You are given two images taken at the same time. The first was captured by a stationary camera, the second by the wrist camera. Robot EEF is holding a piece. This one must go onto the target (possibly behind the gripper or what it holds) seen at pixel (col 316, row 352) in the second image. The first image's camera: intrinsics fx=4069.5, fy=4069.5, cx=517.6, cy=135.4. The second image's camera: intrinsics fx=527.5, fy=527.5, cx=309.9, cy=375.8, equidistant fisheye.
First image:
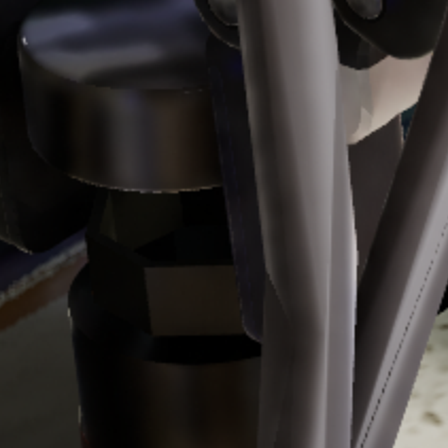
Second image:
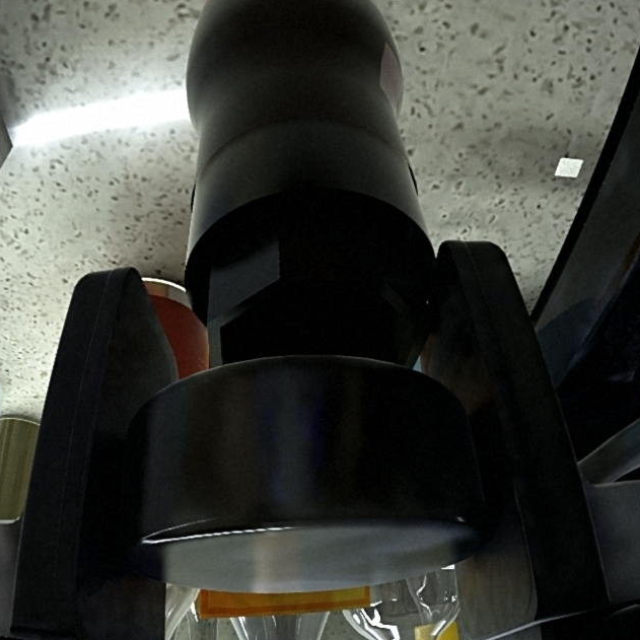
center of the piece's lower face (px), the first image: (181, 122)
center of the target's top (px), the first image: (206, 207)
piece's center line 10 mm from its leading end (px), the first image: (173, 38)
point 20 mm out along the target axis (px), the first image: (189, 44)
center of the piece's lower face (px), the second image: (298, 442)
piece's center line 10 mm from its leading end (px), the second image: (304, 543)
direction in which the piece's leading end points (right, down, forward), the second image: [-0.06, -0.86, 0.51]
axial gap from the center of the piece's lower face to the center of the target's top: 13.5 mm
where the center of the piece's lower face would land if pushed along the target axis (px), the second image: (292, 329)
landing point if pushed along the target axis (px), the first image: (193, 232)

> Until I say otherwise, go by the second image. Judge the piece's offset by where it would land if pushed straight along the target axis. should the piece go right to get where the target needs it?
yes

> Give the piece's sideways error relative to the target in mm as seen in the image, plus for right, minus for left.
-2.6 mm

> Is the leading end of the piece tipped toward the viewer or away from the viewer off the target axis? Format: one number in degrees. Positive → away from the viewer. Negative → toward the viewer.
-1

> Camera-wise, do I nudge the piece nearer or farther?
farther

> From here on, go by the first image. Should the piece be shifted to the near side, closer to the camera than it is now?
No

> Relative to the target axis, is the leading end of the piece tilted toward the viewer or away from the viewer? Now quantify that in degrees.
toward, 1°

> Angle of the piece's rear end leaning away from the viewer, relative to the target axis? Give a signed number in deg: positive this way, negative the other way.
1
